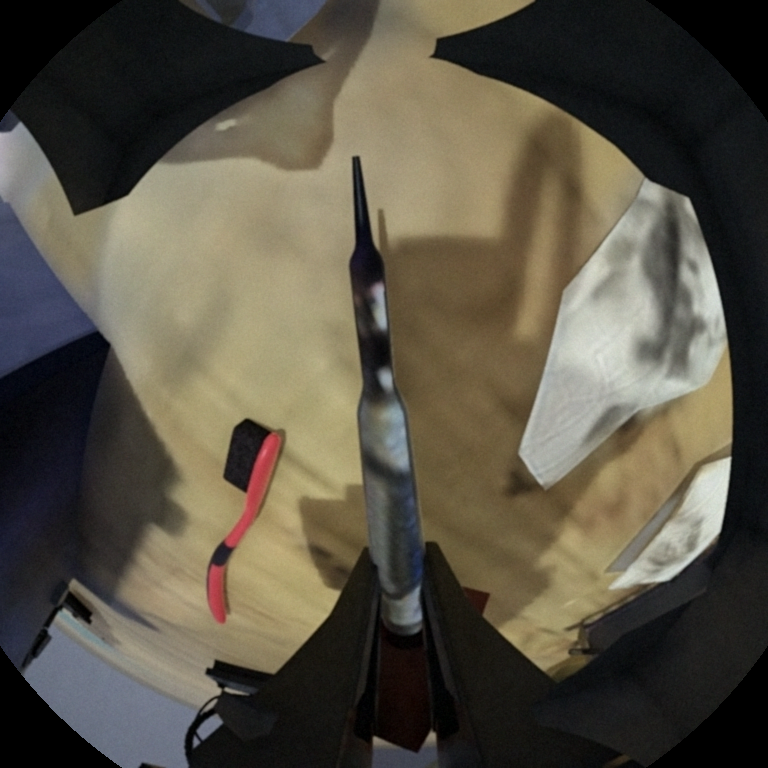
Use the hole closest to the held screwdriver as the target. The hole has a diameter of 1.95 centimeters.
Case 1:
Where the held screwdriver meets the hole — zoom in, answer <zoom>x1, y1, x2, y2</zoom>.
<zoom>320, 510, 470, 660</zoom>
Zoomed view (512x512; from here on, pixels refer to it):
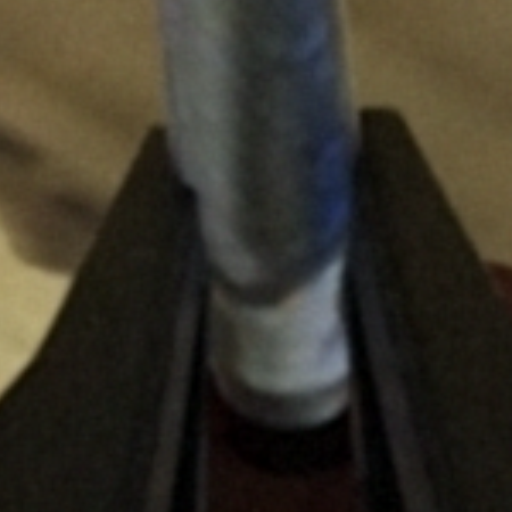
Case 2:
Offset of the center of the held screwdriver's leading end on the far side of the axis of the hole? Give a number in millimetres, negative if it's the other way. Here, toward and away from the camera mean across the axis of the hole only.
4.5
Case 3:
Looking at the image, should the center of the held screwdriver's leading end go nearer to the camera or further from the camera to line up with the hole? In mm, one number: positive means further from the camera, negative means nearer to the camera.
-4.5
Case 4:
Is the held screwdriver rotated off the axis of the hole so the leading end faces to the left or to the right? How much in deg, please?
0 degrees
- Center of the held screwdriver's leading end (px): [289, 366]
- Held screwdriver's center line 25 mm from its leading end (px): [278, 267]
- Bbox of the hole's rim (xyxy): [212, 332, 383, 475]
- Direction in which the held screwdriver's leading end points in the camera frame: [0.09, 0.91, 0.39]
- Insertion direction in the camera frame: [0.09, 0.91, 0.39]
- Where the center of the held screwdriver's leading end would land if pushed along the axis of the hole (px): [290, 370]
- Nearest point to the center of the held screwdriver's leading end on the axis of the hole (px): [297, 398]
